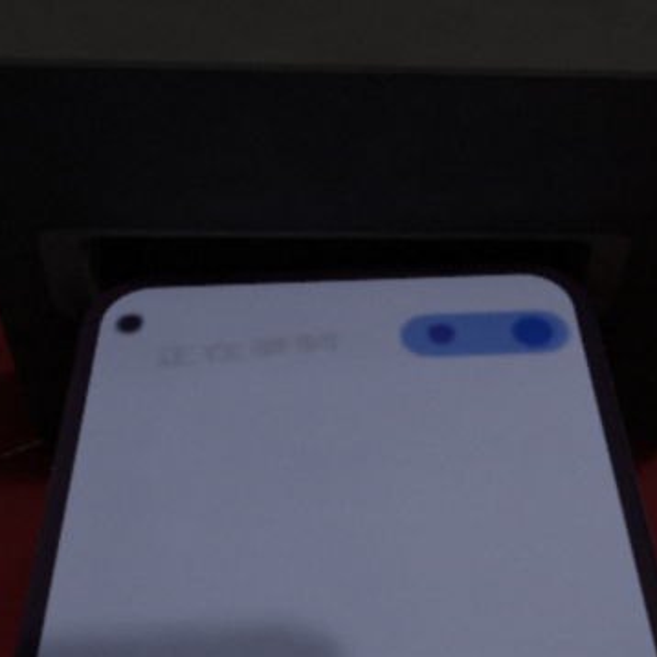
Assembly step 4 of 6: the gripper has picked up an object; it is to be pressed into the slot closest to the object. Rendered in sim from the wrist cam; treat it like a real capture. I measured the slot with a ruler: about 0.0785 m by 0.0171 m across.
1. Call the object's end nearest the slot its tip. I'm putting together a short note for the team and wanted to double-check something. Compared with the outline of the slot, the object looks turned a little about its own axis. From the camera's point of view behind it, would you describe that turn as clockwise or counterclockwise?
Counterclockwise

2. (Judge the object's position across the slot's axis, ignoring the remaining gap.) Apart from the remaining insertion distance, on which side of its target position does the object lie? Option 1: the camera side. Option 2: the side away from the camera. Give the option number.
2
